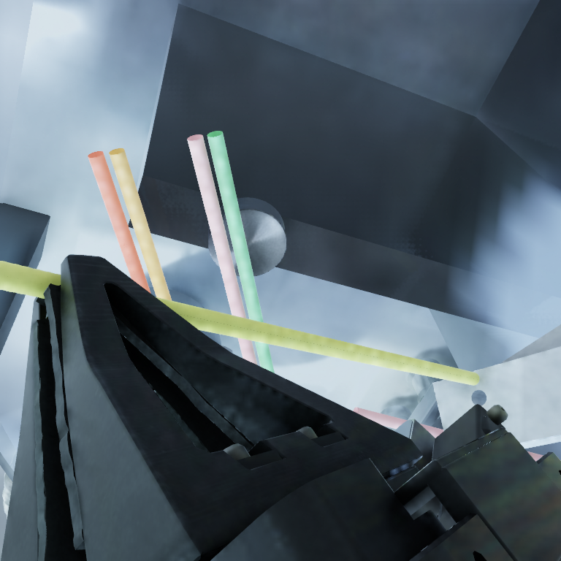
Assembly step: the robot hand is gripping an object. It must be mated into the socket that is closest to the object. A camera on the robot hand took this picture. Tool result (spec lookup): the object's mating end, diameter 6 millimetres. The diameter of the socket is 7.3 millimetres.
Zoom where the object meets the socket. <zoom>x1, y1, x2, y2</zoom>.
<zoom>420, 330, 520, 430</zoom>
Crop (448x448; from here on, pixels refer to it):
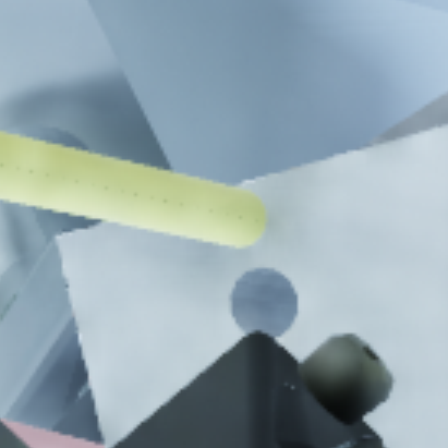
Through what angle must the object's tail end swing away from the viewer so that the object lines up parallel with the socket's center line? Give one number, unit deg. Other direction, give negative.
0
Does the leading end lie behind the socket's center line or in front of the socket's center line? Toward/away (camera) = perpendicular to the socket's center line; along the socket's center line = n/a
behind
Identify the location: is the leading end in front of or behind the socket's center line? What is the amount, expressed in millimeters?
1.6 mm behind
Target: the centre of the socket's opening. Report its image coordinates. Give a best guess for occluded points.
(263, 303)
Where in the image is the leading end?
(238, 217)
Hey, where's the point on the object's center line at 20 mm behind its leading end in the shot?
(145, 197)
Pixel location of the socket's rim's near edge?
(298, 309)
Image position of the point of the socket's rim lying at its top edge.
(268, 267)
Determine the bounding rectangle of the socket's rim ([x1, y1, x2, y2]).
[230, 267, 297, 340]
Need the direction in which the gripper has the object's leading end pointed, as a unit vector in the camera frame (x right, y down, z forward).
[0.67, 0.21, 0.71]
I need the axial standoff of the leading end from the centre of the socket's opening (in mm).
4.4
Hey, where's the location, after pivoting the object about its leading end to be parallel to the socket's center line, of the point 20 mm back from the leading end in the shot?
(146, 200)
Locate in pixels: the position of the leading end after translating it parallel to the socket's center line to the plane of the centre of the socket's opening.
(257, 221)
